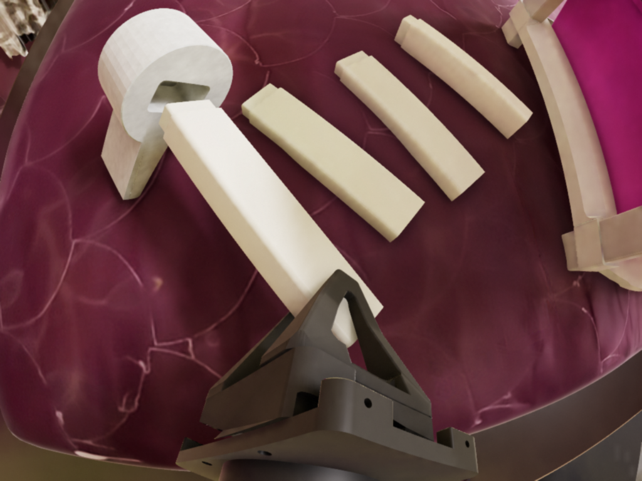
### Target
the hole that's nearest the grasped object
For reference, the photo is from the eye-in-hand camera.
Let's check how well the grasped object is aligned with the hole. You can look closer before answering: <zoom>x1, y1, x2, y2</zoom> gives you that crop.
<zoom>40, 70, 350, 380</zoom>
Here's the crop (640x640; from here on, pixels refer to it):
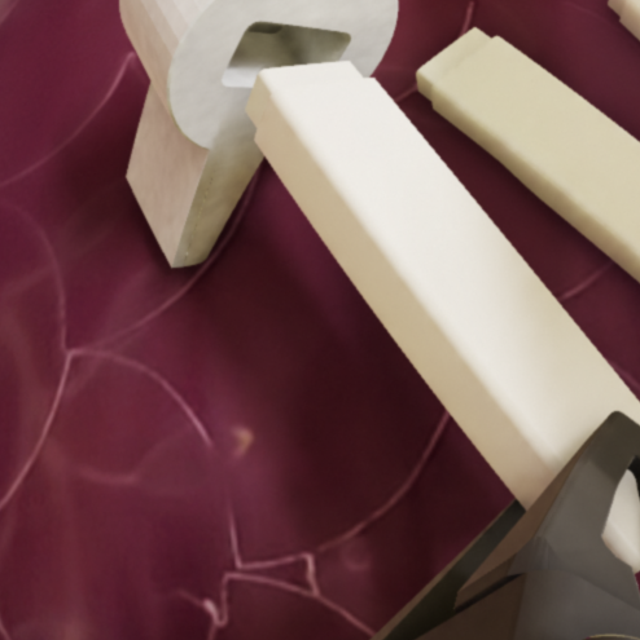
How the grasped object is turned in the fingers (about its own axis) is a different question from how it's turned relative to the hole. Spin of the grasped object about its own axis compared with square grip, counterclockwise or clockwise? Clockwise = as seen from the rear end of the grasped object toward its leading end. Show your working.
Across its leading end, its midline runs from [290, 106] to [308, 64]
Square in the fingers, that would run from [287, 106] to [311, 64]
So it's rolled about 9° counterclockwise
Final answer: Counterclockwise
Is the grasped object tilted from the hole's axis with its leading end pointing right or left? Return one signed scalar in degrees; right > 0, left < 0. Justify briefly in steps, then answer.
Leading end at [299, 85]
50 mm back along its center line: [387, 203]
If it were straight, that would be at [385, 201]
The difference has a component of 0.9 px right
At about 3.77 px/mm, that's 0.9 / 3.77 = 0.2 mm
Its rear end leans asin(0.2 / 50) = 0° that way
Final answer: 0
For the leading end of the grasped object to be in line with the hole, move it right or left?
Right
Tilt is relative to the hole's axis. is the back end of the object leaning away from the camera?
yes
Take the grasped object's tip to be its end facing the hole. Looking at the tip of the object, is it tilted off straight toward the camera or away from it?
Toward
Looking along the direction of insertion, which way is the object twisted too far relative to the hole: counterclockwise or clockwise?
counterclockwise
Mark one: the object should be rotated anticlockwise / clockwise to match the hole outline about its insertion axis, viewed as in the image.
clockwise
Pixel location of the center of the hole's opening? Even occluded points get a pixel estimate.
[288, 58]
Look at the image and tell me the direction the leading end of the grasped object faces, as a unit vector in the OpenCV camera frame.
[-0.63, -0.77, 0.10]
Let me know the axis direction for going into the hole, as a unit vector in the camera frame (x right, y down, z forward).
[-0.62, -0.77, 0.13]
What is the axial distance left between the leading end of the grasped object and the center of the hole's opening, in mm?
10.2 mm
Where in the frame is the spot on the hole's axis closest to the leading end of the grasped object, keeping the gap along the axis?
[303, 77]
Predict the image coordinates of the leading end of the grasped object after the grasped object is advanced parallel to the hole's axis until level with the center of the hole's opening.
[284, 65]
